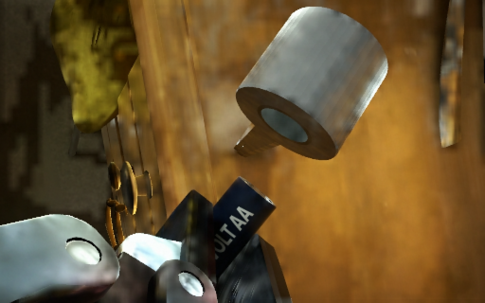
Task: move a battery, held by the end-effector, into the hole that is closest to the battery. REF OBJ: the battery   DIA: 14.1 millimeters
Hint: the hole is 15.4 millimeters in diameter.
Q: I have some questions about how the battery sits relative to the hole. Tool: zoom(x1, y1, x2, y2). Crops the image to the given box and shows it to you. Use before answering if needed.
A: zoom(130, 20, 380, 270)
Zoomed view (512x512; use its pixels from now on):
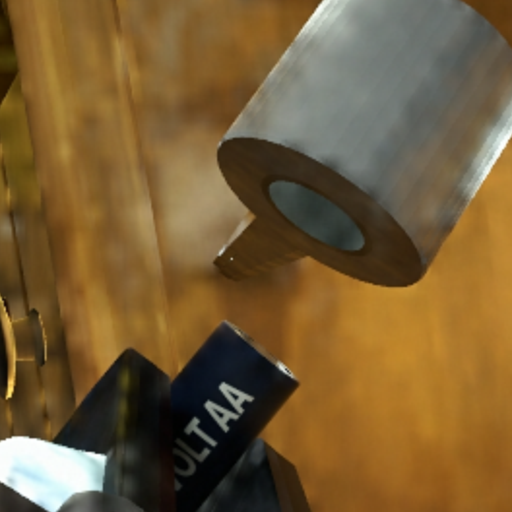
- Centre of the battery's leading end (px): x=263, y=349
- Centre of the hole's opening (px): x=315, y=216
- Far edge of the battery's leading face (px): x=265, y=346
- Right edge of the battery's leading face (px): x=302, y=381
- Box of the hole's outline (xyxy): [269, 181, 363, 250]
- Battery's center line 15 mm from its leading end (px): x=195, y=432
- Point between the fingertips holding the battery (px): x=172, y=459
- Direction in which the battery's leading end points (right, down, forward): [0.63, -0.77, -0.02]
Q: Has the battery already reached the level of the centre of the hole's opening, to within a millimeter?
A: No
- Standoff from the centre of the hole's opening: 19 mm
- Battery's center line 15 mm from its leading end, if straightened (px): x=203, y=440
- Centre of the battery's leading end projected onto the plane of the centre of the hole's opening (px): x=332, y=244
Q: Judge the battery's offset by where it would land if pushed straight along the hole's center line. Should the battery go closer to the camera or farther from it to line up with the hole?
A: Closer
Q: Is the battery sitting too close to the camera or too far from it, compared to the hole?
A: Too far
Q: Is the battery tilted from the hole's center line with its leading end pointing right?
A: Yes
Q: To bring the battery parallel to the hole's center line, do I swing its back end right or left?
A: Right
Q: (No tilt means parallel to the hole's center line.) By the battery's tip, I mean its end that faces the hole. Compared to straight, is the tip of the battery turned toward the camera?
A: Yes
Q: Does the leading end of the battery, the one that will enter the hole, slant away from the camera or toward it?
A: toward
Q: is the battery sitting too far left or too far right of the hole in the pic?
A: too far right
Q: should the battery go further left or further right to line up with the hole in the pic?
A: further left
